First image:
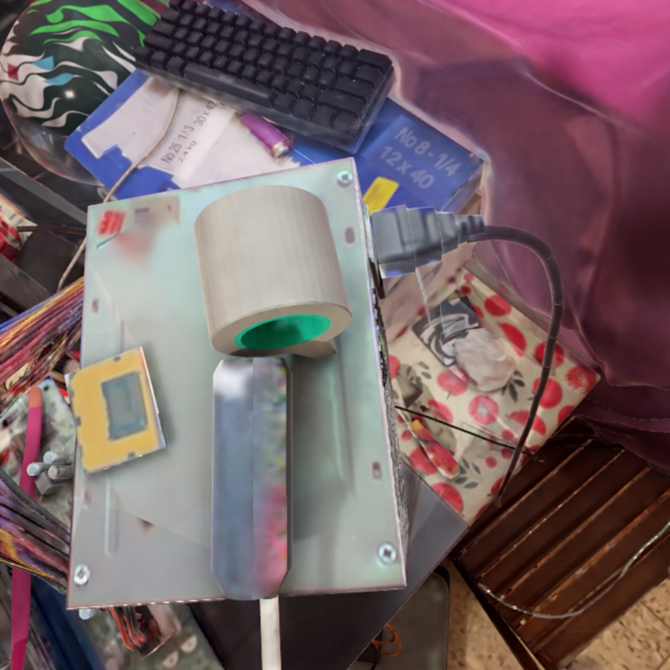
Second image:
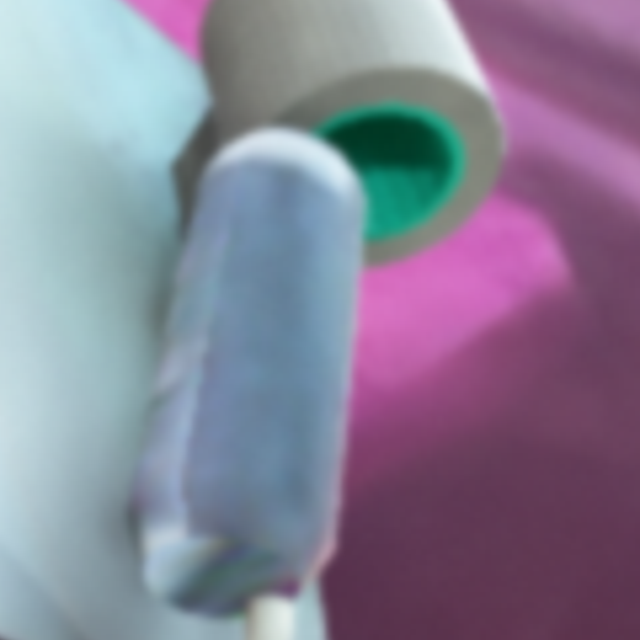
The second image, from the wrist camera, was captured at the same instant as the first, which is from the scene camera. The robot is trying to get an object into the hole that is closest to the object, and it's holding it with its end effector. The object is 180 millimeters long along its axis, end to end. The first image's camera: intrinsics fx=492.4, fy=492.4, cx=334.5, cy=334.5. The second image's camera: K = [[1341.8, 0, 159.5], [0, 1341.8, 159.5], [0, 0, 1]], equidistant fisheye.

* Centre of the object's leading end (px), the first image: (253, 356)
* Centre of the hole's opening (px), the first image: (283, 333)
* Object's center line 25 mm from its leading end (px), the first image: (254, 445)
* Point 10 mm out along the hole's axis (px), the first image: (290, 368)
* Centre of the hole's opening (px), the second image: (373, 176)
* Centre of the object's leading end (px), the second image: (284, 177)
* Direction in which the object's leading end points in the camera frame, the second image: [0.14, -0.64, 0.76]
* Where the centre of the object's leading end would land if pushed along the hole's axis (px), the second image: (282, 168)
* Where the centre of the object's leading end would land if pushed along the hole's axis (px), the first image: (252, 350)

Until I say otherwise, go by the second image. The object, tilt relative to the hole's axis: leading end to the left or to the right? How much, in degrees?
14° right

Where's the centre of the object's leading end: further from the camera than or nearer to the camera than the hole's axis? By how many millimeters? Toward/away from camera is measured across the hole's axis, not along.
7.0 mm nearer

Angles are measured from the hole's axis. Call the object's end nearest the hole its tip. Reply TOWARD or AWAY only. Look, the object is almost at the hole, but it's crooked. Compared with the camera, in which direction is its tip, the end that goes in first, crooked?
AWAY

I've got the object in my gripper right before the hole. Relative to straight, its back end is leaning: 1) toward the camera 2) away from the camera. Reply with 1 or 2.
1

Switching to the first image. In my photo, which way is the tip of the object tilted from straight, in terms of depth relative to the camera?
Toward the camera

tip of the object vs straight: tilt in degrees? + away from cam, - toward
-13°
